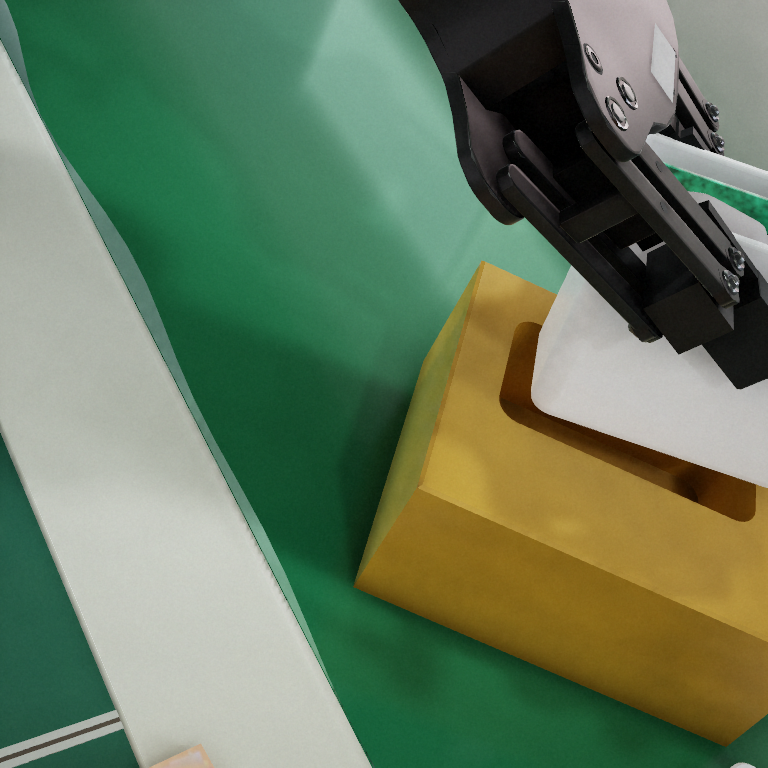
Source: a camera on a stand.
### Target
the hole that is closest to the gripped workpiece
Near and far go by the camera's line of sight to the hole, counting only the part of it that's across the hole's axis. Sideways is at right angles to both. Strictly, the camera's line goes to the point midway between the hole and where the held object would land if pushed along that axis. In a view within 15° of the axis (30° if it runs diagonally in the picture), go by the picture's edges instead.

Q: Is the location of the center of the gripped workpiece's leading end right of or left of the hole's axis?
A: Right

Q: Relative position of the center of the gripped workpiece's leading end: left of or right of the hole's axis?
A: Right

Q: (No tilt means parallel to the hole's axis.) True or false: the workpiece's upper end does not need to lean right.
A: false

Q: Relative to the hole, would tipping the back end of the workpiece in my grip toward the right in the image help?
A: Yes

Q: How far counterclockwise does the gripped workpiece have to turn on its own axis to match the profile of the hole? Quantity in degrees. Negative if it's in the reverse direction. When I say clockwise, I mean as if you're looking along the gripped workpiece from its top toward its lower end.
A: -1

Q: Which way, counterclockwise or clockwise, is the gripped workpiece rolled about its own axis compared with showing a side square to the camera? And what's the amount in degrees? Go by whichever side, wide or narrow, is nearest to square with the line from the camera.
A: 18° counterclockwise

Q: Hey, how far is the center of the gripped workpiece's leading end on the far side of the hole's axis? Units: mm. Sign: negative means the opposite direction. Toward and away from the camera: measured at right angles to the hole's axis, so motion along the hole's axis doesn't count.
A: +2.2

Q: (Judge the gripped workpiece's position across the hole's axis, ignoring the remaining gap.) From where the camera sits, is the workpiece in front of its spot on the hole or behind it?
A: behind

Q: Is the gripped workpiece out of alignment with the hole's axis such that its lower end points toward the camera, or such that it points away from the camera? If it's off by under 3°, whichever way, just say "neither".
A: neither

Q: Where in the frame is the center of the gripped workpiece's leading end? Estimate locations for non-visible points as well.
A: x=657, y=409

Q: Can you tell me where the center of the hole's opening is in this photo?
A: x=633, y=418

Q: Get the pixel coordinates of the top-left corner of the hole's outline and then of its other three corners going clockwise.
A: x=518, y=314, x=756, y=423, x=755, y=529, x=495, y=412

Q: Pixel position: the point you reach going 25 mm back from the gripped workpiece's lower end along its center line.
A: x=706, y=326

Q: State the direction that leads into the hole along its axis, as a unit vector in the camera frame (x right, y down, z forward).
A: [-0.35, 0.63, 0.69]

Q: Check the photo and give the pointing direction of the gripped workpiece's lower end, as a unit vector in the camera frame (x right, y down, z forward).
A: [-0.27, 0.71, 0.65]

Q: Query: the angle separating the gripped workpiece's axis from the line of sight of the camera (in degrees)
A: 53

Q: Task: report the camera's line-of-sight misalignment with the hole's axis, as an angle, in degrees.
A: 51

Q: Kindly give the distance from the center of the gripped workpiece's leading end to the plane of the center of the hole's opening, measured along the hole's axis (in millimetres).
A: 4.6

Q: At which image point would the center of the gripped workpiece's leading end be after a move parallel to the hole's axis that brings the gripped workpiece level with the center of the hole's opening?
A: x=647, y=421

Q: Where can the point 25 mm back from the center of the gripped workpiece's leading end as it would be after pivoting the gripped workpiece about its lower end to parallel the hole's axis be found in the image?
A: x=717, y=335

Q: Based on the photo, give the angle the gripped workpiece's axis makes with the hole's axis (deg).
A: 7
